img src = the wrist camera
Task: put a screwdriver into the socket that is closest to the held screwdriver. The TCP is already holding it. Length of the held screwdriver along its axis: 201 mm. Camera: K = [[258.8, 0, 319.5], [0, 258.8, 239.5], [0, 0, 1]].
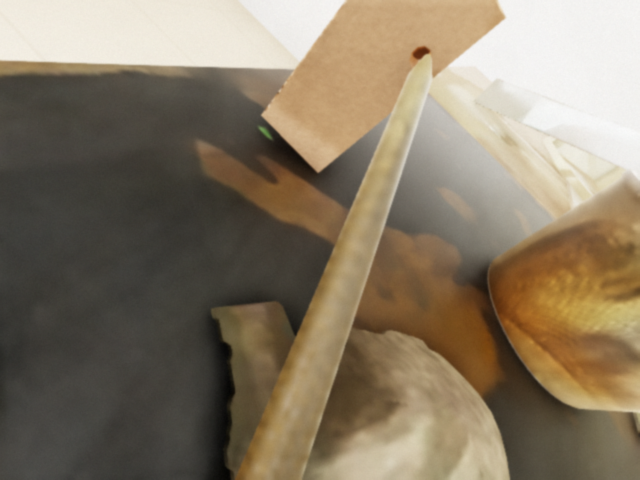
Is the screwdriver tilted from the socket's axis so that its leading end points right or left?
Right

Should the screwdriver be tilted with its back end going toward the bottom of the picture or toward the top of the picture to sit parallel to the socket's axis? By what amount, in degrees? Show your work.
Leading end at (427, 57)
50 mm back along its center line: (378, 191)
If it were straight, that would be at (423, 142)
The difference has a component of 59.5 px toward the bottom of the picture
At about 5.94 px/mm, that's 59.5 / 5.94 = 10.0 mm
Its back end leans asin(10.0 / 50) = 12° that way, so its leading end points toward the top of the picture
Final answer: Up, 12°

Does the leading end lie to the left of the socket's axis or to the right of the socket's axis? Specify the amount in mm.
Right, 1.0 mm

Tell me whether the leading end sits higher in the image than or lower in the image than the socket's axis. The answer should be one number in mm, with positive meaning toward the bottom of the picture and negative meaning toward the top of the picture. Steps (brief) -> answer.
Leading end at (427, 57), socket at (420, 58)
Gap along the axis ≈ 30.2 mm
Pushed straight in, it lands at (428, 37)
Its miss has a component of 22.1 px toward the top of the picture
Scale that way ≈ 3.6 px/mm
Offset = 22.1 / 3.6 = 6.1 mm
Final answer: -6.1

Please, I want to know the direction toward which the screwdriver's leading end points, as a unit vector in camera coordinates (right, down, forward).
[0.37, -0.80, 0.48]

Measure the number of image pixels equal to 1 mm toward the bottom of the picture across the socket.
3.4
